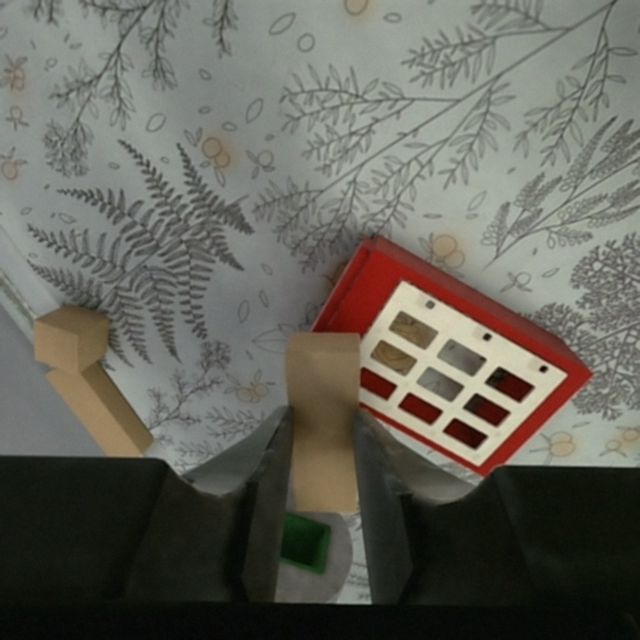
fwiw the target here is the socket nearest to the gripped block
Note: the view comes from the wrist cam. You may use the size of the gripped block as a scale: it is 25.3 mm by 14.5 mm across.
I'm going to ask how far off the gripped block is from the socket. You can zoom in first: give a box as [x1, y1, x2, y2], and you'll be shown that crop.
[160, 260, 530, 630]
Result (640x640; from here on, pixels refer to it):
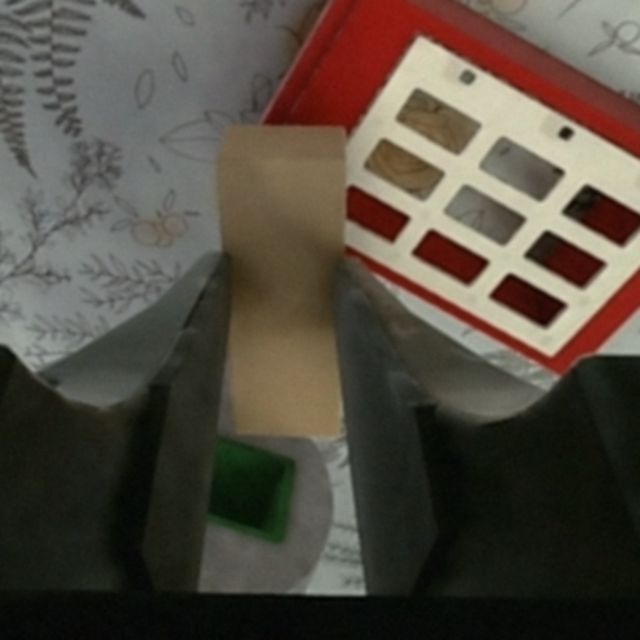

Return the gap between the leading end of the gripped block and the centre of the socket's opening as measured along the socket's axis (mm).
16

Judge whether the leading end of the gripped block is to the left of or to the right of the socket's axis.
Right

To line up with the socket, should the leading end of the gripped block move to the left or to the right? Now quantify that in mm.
11 mm left

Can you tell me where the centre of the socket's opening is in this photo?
[220, 477]

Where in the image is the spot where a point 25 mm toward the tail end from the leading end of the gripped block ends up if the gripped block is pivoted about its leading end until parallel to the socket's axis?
[314, 336]

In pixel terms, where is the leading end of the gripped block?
[288, 412]

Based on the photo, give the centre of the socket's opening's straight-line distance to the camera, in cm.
19.0 cm

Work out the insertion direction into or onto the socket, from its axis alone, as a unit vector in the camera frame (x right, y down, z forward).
[-0.24, 0.88, 0.41]

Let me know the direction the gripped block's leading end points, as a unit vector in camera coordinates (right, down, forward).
[0.02, 0.91, 0.42]

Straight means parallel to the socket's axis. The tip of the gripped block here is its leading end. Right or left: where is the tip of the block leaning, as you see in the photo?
right

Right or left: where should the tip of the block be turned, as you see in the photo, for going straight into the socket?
left

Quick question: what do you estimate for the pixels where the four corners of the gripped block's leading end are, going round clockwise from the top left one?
[240, 386], [339, 391], [340, 440], [232, 435]

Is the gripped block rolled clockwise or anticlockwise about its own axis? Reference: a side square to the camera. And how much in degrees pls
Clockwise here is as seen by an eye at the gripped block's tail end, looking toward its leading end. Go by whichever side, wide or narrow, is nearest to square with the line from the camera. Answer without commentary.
4° clockwise

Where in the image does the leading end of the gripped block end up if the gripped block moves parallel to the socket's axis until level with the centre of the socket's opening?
[273, 455]

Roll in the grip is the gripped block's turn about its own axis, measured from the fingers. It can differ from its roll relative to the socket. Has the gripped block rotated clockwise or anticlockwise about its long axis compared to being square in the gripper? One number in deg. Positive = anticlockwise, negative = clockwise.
-4

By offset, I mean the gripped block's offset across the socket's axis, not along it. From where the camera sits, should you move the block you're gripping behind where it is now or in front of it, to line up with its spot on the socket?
In front

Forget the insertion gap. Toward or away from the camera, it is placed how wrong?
Too far away from the camera

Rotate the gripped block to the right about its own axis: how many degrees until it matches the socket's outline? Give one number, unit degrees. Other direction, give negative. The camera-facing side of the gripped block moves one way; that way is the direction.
-5

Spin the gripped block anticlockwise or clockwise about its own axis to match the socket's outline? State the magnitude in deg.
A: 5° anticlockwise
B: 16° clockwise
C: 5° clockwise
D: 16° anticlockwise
C
